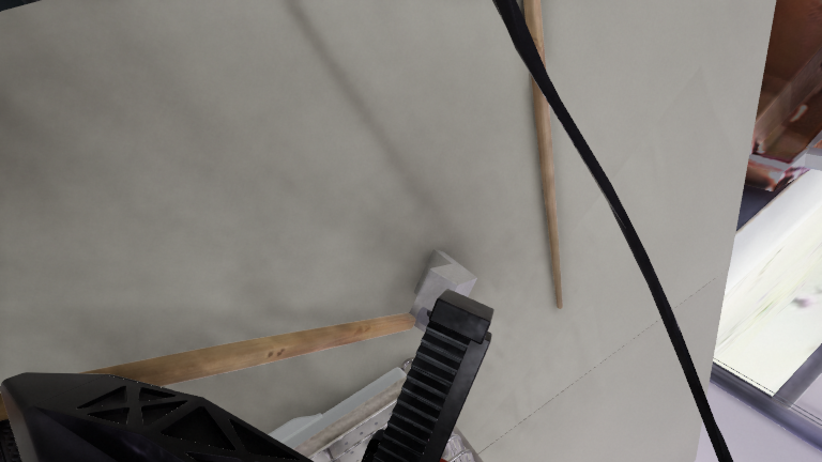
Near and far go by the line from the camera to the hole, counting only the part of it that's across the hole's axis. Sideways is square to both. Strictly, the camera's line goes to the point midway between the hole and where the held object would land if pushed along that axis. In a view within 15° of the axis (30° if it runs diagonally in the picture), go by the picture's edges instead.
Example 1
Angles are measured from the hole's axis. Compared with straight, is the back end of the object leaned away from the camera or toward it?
Away from the camera
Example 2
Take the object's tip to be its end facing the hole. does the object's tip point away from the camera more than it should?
no
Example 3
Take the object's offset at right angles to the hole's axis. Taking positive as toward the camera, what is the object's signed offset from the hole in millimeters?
-8.2 mm
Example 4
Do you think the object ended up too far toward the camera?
No
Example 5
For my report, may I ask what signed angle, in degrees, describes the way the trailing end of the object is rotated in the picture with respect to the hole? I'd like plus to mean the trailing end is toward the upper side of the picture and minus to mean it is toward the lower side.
+7°
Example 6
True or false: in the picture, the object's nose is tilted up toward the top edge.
False
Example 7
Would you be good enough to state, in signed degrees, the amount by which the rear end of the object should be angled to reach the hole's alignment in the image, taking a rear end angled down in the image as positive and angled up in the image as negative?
+7°
